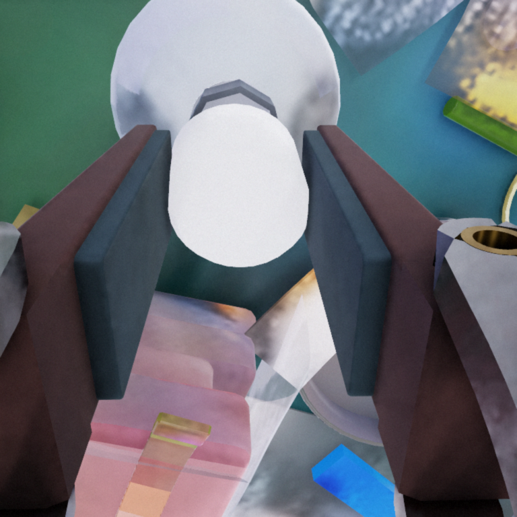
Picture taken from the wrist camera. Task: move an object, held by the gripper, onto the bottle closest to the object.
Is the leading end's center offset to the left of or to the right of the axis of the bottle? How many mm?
0.0 mm
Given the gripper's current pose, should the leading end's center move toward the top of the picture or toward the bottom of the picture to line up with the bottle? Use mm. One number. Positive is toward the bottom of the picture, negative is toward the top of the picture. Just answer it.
-3.7
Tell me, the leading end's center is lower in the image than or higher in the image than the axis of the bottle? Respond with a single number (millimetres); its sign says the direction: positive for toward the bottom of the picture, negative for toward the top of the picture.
3.7
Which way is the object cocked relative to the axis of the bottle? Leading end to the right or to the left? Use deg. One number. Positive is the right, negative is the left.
1
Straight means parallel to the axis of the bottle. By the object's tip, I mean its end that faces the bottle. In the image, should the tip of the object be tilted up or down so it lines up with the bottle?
down
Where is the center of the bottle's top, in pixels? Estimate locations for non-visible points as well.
(234, 138)
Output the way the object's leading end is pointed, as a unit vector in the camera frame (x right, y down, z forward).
[-0.04, -0.62, 0.79]
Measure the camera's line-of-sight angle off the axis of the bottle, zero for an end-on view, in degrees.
12°
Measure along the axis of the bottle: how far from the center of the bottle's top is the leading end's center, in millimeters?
Can't tell exactly from nearly end-on: probably 9 to 22 mm. A side view would settle it.
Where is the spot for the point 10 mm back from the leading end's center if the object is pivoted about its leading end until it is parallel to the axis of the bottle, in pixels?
(235, 178)
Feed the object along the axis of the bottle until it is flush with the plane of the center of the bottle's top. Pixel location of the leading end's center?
(234, 153)
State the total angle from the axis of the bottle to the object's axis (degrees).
13°
